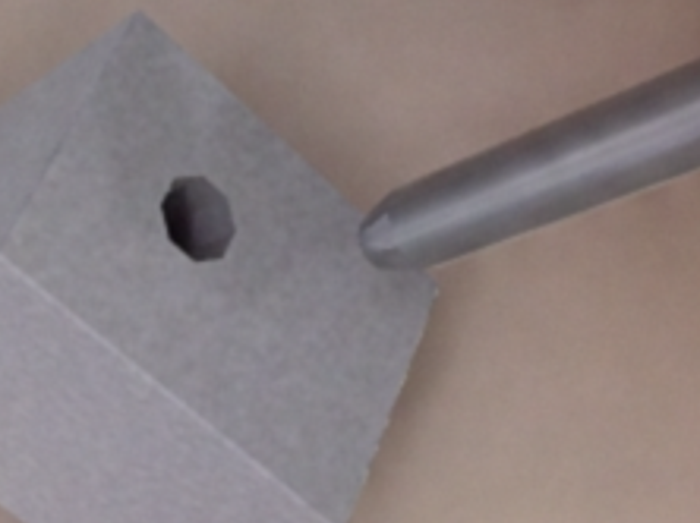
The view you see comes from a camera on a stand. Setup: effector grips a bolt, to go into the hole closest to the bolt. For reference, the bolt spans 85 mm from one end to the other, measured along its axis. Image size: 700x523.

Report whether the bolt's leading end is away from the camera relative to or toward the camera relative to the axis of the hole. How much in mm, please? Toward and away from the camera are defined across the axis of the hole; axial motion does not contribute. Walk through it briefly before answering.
Leading end at [372, 245], hole at [198, 218]
Gap along the axis ≈ 18.1 mm
Pushed straight in, it lands at [253, 288]
Its miss has a component of 24.4 px away from the camera
Scale that way ≈ 7.03 px/mm
Offset = 24.4 / 7.03 = 3.5 mm
Final answer: 3.5 mm away

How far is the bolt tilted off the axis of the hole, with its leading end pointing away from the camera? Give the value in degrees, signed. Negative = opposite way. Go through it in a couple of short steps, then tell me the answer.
If it were straight, the bolt would be seen about 47° from end-on
It's seen about 58° from end-on
Its rear end leans 58 - 47 = 11° away from the camera, so its leading end points toward the camera
Final answer: -11

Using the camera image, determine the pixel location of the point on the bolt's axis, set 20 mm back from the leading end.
[559, 170]

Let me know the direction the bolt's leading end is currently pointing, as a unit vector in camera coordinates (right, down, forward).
[-0.64, 0.30, 0.71]

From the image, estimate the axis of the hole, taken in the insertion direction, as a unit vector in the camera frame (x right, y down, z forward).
[-0.51, 0.23, 0.83]

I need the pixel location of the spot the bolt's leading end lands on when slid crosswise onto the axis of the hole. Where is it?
[313, 167]
